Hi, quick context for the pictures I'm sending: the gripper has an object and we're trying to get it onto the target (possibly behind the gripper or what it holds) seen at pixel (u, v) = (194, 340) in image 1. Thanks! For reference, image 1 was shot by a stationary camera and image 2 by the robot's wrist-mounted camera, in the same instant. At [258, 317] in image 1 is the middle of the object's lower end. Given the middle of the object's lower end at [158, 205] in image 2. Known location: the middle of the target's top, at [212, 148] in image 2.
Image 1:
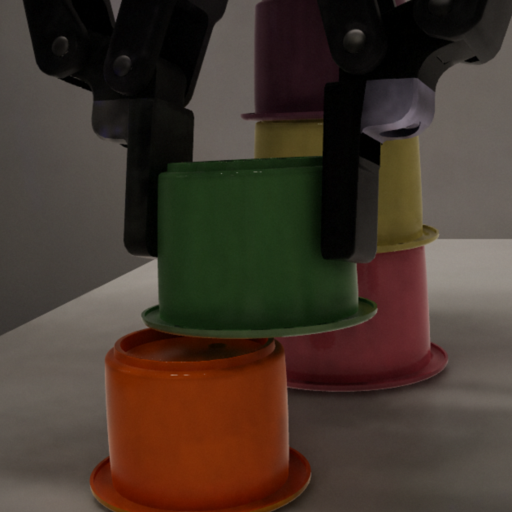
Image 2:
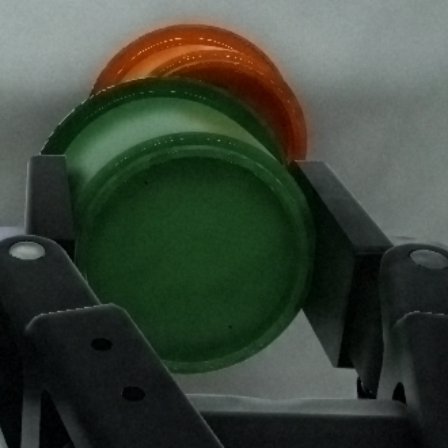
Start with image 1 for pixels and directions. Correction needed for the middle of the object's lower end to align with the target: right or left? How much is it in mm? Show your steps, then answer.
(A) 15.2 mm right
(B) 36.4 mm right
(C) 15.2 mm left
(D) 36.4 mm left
Leading end at [258, 317], target at [194, 340]
Gap along the axis ≈ 3.3 mm
Pushed straight on, it lands at [259, 330]
Its miss has a component of 65.5 px right
Scale that way ≈ 4.32 px/mm
Offset = 65.5 / 4.32 = 15.2 mm
=> C
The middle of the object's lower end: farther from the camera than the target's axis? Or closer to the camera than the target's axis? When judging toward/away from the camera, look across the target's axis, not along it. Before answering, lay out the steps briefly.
Image 1: leading end at [258, 317], target at [194, 340]
Image 2: leading end at [158, 205], target at [212, 148]
Let g be the gap along the axis, d the offset away from image 1's camera, and s the offset to the right in image 1
s ≈ 15.2 mm
In image 1 it looks 4.5 mm out along the axis: 0.97 g + 0.24 d - 0.01 s = 4.5
In image 2 it looks -1.1 mm out along the axis: 0.24 g + 0.85 d - 0.47 s = -1.1
Solving: g = 3.3 mm, d = 6.2 mm
=> Farther
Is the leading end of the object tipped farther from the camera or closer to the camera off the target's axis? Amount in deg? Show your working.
If it were straight, the object would be seen about 77° from end-on
It's seen about 80° from end-on
Its tail end leans 80 - 77 = 3° farther from the camera, so its leading end points closer to the camera
=> 3° closer
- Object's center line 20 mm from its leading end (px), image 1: [255, 232]
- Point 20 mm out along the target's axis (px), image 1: [189, 253]
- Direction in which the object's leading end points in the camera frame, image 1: [0.05, 1.00, 0.07]
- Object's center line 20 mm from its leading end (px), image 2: [175, 233]
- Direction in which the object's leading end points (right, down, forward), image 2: [0.02, -0.21, 0.98]
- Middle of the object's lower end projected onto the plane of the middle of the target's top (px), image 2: [156, 202]
